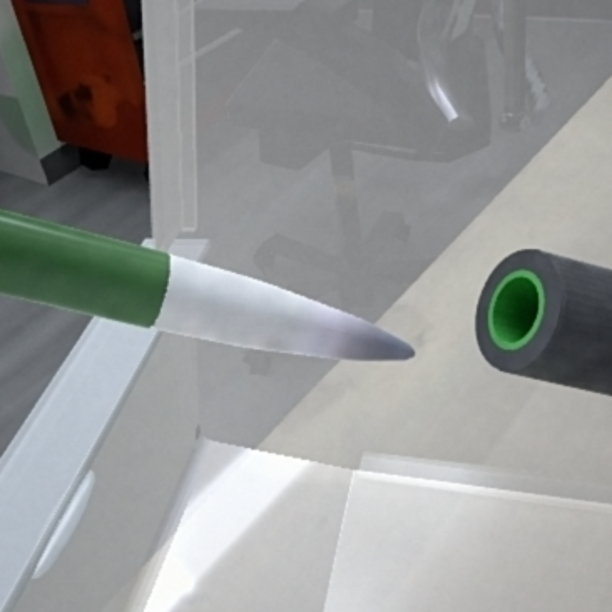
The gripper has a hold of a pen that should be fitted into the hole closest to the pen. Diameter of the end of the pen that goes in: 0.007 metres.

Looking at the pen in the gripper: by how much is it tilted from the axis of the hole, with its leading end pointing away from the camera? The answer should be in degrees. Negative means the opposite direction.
-1

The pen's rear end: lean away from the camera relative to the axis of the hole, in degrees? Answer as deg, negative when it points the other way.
+1

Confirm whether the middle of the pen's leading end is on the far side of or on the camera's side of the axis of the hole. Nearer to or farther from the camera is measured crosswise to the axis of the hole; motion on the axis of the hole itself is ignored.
camera's side

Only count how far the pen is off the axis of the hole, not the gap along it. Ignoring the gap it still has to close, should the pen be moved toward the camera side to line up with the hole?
No
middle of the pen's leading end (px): [413, 353]
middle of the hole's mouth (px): [514, 309]
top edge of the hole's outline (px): [522, 276]
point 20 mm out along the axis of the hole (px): [379, 276]
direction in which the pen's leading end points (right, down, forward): [0.95, 0.24, 0.21]

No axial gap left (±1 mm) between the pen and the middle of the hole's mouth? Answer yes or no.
no
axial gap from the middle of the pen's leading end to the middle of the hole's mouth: 16.6 mm
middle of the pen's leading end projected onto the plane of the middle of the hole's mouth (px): [532, 380]
